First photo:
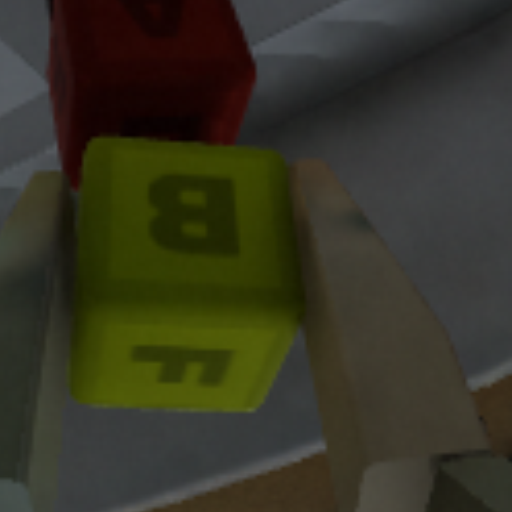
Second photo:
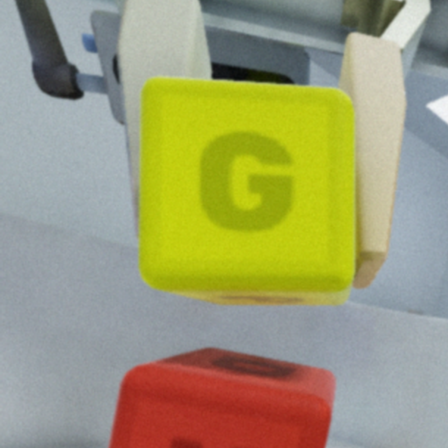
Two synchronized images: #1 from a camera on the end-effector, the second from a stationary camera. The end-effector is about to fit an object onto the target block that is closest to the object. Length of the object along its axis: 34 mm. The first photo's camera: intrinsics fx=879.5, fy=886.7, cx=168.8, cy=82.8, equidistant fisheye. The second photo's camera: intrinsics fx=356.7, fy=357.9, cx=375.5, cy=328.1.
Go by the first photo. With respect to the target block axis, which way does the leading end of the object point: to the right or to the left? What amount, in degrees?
right, 9.9°
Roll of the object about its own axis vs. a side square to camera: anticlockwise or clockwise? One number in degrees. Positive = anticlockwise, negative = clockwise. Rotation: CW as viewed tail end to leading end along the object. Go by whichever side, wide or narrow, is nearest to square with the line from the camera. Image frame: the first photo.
-9.3
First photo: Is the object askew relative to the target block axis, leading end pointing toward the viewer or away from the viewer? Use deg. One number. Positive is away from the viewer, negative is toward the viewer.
6.9
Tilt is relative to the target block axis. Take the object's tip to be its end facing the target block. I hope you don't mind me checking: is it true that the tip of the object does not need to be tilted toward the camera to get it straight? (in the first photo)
No
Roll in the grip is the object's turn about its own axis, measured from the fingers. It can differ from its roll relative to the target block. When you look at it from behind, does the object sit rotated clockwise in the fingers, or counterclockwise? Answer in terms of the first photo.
clockwise
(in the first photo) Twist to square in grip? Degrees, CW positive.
-9.6°
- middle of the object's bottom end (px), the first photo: (174, 199)
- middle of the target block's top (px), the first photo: (160, 139)
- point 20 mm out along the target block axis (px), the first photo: (182, 227)
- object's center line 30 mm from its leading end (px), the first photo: (179, 345)
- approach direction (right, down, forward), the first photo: [-0.21, -0.73, 0.65]
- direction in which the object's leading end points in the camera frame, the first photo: [-0.02, -0.68, 0.73]
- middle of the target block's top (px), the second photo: (255, 367)
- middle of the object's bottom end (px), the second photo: (267, 300)
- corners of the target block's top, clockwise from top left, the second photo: (125, 363), (206, 344), (335, 369), (328, 401)
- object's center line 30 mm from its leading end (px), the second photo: (268, 153)
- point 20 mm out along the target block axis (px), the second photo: (274, 270)
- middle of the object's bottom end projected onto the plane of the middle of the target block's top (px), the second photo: (254, 366)
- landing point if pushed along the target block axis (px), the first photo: (159, 139)
